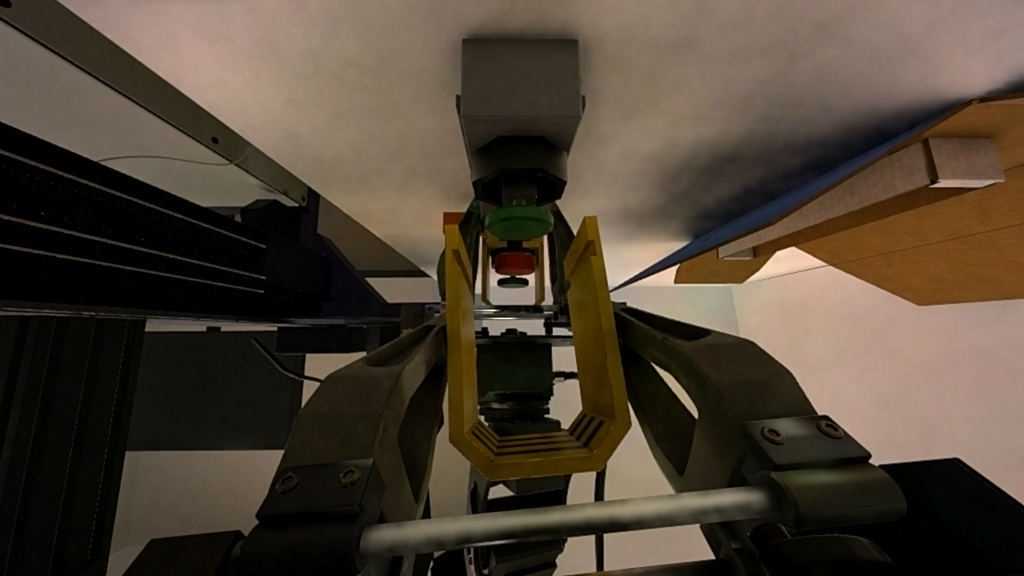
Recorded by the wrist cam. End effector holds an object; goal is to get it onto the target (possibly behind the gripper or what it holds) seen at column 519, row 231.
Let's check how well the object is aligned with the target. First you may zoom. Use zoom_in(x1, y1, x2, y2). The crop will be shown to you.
zoom_in(310, 120, 710, 520)
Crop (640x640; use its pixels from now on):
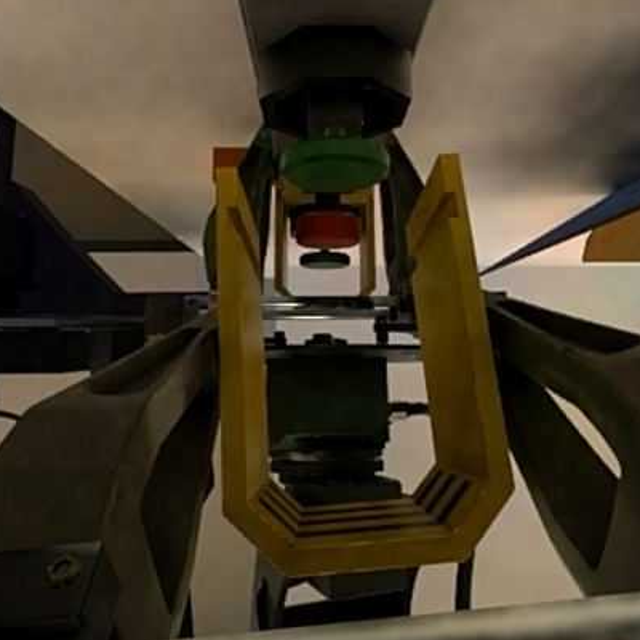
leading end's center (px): x=334, y=202
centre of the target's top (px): x=335, y=178
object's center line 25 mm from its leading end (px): x=342, y=286
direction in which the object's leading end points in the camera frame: [-0.08, -0.96, 0.28]
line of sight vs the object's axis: 66 degrees
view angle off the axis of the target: 72 degrees
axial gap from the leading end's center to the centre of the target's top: 8 mm
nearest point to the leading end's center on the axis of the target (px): x=335, y=205
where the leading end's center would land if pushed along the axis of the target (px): x=334, y=173
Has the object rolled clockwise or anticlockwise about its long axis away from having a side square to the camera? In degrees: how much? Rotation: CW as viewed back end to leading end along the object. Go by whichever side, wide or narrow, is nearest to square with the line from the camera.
4 degrees clockwise
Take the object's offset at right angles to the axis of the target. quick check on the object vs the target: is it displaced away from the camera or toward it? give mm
toward the camera, 4 mm
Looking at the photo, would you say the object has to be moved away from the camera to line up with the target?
Yes
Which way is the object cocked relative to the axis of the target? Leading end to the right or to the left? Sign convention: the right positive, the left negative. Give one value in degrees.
-4
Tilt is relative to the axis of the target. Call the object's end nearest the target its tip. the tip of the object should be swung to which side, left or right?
right
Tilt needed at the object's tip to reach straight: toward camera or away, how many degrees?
Toward, 8°
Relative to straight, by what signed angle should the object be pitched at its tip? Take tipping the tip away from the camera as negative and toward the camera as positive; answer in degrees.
+8°
